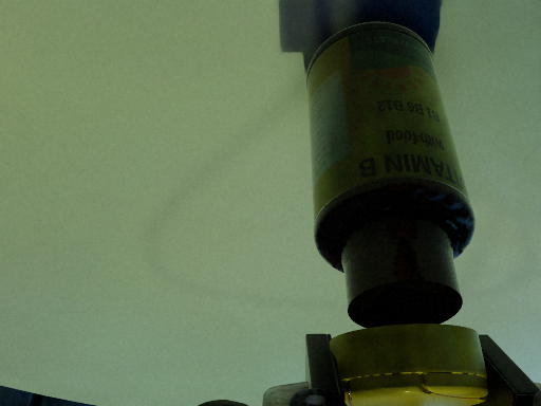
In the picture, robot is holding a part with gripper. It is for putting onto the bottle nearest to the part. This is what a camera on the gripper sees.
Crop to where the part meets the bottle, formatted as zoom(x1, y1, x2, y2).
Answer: zoom(290, 156, 540, 406)
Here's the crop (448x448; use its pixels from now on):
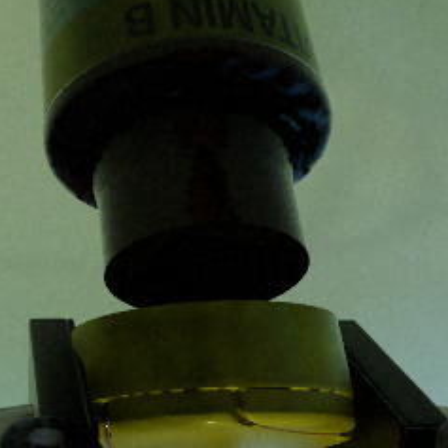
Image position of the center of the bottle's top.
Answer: (205,272)
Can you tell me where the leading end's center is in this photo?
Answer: (201,329)
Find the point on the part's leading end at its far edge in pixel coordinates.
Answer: (206,351)
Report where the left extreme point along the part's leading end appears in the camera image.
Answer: (72,337)
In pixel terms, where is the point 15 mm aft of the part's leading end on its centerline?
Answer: (212,433)
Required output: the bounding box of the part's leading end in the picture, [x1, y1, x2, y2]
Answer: [72, 300, 337, 352]
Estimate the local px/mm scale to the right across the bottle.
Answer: 6.4
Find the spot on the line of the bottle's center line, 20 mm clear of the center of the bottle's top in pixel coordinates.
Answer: (223,395)
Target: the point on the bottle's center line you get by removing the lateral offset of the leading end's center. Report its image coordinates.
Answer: (214,334)
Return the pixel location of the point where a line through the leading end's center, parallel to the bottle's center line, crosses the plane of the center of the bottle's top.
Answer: (192,266)
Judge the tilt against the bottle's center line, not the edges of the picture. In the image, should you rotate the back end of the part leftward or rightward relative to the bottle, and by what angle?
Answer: Rightward, 2°
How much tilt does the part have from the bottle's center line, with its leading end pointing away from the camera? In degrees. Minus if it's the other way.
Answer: -13
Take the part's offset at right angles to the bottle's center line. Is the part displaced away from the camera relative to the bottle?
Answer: No
